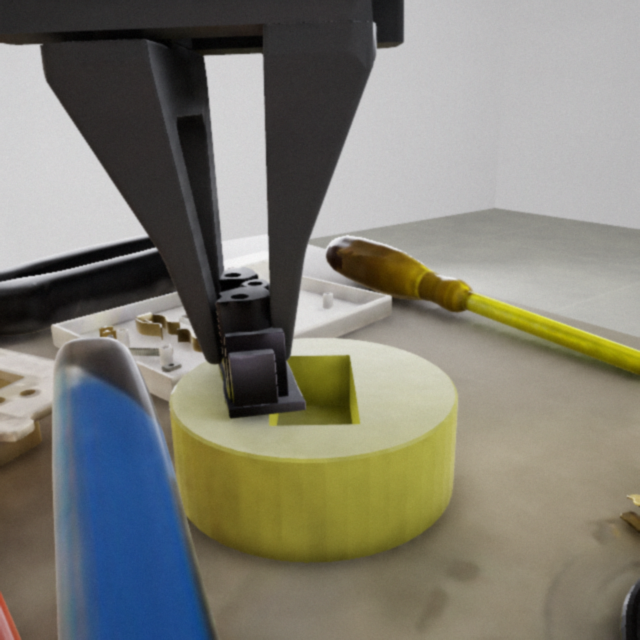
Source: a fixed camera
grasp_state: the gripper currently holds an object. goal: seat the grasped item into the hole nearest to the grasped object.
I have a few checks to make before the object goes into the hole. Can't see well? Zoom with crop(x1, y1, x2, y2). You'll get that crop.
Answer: crop(80, 210, 410, 540)
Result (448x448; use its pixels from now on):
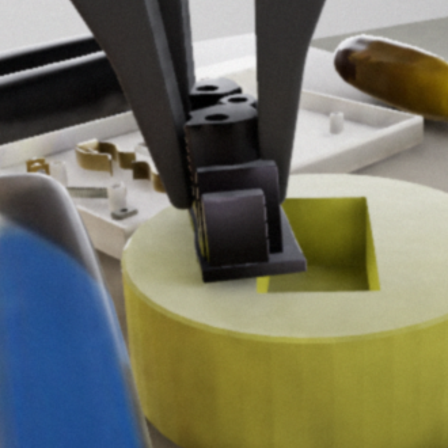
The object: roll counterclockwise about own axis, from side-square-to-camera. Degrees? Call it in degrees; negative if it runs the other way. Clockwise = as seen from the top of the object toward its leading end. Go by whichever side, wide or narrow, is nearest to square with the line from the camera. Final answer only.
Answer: 6
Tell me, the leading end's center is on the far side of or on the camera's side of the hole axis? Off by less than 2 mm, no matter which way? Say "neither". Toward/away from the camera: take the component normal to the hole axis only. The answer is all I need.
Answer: far side
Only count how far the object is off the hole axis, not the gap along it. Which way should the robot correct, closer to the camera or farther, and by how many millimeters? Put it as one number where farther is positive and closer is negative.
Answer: -3 mm
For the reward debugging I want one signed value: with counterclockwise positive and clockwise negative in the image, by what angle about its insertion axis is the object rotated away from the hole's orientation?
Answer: 12°
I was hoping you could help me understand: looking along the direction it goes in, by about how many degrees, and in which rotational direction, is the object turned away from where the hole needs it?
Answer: 12° counterclockwise
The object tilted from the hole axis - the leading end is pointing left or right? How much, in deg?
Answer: 0°
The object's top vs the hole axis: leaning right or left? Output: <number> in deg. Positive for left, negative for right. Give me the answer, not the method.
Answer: 0
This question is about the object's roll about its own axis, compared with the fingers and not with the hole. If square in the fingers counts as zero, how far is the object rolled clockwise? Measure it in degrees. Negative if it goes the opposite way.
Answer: -12
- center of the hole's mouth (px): [317, 239]
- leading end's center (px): [239, 231]
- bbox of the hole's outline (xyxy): [253, 196, 380, 293]
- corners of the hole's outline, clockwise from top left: [267, 198], [367, 196], [380, 290], [253, 293]
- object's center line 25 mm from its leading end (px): [233, 108]
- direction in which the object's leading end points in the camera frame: [0.01, 0.94, 0.33]
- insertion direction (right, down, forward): [0.02, 0.95, 0.32]
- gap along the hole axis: 1 mm
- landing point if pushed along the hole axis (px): [240, 236]
